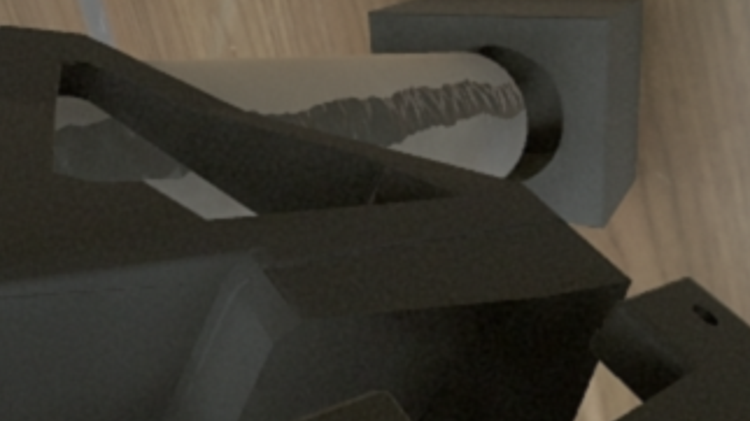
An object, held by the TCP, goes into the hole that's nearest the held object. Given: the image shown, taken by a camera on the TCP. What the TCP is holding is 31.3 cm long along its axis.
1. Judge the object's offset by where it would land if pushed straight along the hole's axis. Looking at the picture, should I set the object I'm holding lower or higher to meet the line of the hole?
higher

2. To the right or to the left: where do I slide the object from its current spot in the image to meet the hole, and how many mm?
To the right, 8 mm

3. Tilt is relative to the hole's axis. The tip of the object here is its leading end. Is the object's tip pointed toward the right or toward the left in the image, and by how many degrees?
Toward the right, 4°

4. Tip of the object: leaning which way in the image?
Right

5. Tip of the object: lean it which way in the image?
Left

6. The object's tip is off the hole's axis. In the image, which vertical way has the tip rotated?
Down

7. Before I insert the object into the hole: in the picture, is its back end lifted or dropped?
Lifted

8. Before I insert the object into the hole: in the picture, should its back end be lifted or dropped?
Dropped
